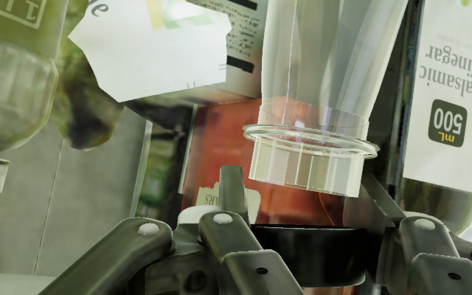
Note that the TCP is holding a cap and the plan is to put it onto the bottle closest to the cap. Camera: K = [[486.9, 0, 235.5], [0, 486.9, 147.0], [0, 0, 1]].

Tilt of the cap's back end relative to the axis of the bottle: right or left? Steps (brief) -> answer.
Leading end at [300, 225]
10 mm back along its center line: [299, 258]
If it were straight, that would be at [294, 257]
The difference has a component of 4.9 px right
At about 3.24 px/mm, that's 4.9 / 3.24 = 1.5 mm
Its back end leans asin(1.5 / 10) = 9° that way, so its leading end points left
So: Right

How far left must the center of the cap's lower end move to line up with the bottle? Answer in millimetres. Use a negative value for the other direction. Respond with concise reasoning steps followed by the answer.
Leading end at [300, 225], bottle at [301, 187]
Gap along the axis ≈ 12.0 mm
Pushed straight on, it lands at [306, 188]
Its miss has a component of 5.1 px right
Scale that way ≈ 3.19 px/mm
Offset = 5.1 / 3.19 = 1.6 mm
So: 1.6

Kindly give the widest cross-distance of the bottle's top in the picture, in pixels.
110

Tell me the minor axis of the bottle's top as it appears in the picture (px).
4

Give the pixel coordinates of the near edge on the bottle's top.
[301, 185]

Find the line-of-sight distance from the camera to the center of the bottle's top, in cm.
15.6 cm

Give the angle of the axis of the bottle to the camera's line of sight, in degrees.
88

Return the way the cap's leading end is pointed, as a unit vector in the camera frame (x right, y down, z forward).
[0.03, -0.99, 0.12]
